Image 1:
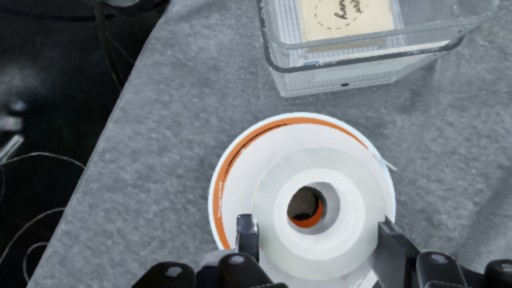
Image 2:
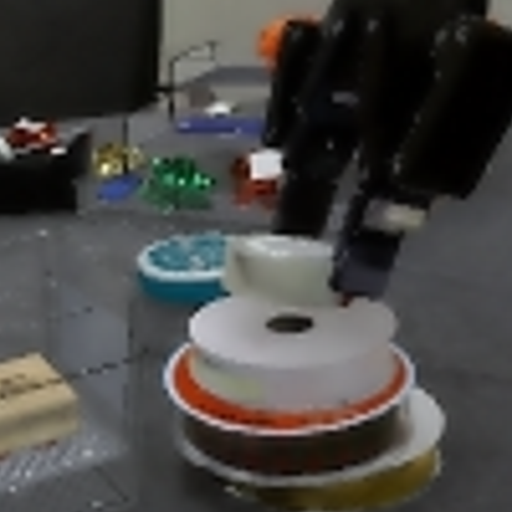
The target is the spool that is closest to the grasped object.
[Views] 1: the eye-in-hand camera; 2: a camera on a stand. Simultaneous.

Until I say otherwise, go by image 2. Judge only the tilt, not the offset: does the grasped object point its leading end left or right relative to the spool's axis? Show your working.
Leading end at (288, 291)
10 mm back along its center line: (291, 268)
If it were straight, that would be at (287, 269)
The difference has a component of 4.0 px right
At about 2.57 px/mm, that's 4.0 / 2.57 = 1.6 mm
Its rear end leans asin(1.6 / 10) = 9° that way, so its leading end points left
Answer: left

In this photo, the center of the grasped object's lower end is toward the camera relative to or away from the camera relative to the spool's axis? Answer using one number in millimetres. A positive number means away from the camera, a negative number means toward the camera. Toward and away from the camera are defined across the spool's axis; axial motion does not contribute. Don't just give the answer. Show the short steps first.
Leading end at (288, 291), spool at (289, 322)
Gap along the axis ≈ 14.0 mm
Pushed straight on, it lands at (289, 322)
Its miss has a component of 0.5 px away from the camera
Scale that way ≈ 0.97 px/mm
Offset = 0.5 / 0.97 = 0.5 mm
Answer: 0.5

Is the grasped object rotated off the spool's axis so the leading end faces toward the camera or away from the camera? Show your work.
If it were straight, the grasped object would be seen about 68° from end-on
It's seen about 76° from end-on
Its rear end leans 76 - 68 = 8° away from the camera, so its leading end points toward the camera
Answer: toward

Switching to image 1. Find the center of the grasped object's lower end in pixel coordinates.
(310, 206)

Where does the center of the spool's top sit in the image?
(306, 206)

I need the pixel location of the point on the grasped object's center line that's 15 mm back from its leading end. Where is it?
(317, 212)

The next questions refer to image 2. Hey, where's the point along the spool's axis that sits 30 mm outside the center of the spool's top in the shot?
(287, 255)

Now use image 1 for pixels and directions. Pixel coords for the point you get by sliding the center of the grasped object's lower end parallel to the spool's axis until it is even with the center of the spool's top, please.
(307, 207)
